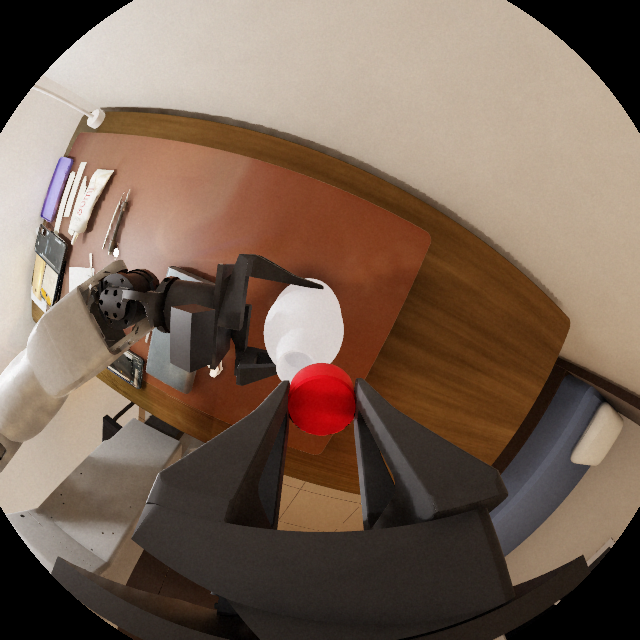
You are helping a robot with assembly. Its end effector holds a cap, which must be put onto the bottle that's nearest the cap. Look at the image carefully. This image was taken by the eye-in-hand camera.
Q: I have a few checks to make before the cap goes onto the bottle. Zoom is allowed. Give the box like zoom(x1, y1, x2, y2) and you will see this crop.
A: zoom(220, 290, 390, 460)
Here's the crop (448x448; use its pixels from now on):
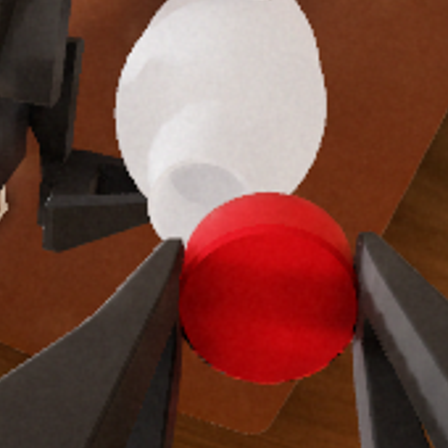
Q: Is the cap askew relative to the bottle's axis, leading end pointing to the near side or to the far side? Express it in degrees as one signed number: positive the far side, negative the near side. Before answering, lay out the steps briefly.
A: If it were straight, the cap would be seen about 28° from end-on
It's seen about 27° from end-on
Its back end leans 28 - 27 = 1° to the near side, so its leading end points to the far side
Final answer: 1
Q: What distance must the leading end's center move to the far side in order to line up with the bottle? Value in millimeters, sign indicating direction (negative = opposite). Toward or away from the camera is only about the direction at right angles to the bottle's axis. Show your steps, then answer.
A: Leading end at (267, 270), bottle at (201, 208)
Gap along the axis ≈ 31.7 mm
Pushed straight on, it lands at (265, 204)
Its miss has a component of 9.1 px to the near side
Scale that way ≈ 4.05 px/mm
Offset = 9.1 / 4.05 = 2.2 mm
Final answer: 2.2
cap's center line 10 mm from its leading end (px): (268, 296)
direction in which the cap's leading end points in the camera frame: [-0.01, -0.18, 0.98]
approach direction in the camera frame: [-0.01, -0.20, 0.98]
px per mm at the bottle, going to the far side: 4.0
